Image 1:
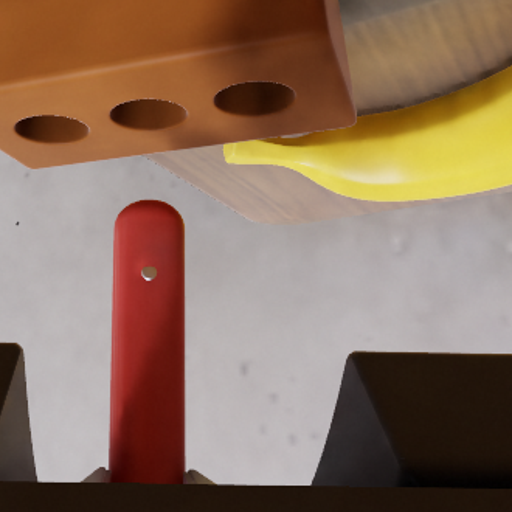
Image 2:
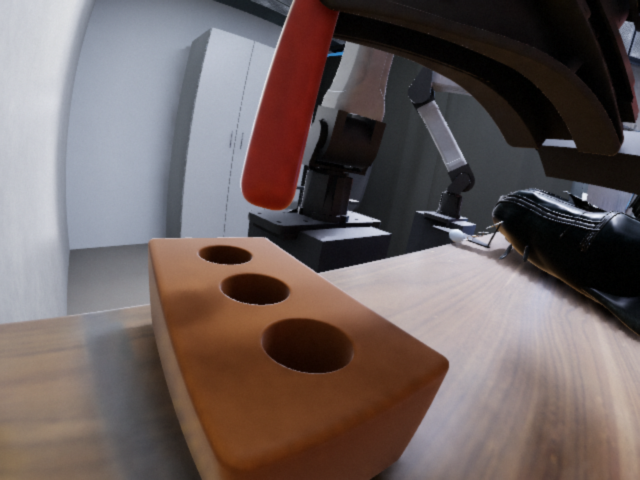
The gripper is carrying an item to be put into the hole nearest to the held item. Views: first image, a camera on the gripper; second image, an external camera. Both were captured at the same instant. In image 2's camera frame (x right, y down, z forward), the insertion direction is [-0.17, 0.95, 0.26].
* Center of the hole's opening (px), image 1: (148, 115)
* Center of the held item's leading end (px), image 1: (149, 204)
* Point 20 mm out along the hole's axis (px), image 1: (149, 191)
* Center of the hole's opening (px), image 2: (255, 287)
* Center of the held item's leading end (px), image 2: (264, 207)
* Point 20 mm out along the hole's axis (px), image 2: (262, 219)
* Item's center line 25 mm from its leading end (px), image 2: (288, 115)
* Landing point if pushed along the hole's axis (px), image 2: (255, 287)
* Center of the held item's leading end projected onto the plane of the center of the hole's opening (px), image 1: (148, 115)
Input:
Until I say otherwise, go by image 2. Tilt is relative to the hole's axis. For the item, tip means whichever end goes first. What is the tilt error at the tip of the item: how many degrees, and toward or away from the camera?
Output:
1.7° toward the camera
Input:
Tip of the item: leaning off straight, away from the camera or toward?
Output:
Toward
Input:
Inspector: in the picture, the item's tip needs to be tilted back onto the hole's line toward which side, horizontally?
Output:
Right
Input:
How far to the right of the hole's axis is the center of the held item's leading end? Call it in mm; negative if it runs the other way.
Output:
0.0
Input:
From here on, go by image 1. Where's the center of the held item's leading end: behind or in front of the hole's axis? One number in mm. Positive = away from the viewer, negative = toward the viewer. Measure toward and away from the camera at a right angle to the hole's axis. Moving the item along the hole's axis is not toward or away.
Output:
0.0
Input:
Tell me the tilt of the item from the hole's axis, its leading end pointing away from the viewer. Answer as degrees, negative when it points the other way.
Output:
5.8
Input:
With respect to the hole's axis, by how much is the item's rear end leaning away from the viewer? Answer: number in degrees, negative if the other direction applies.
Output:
-5.8
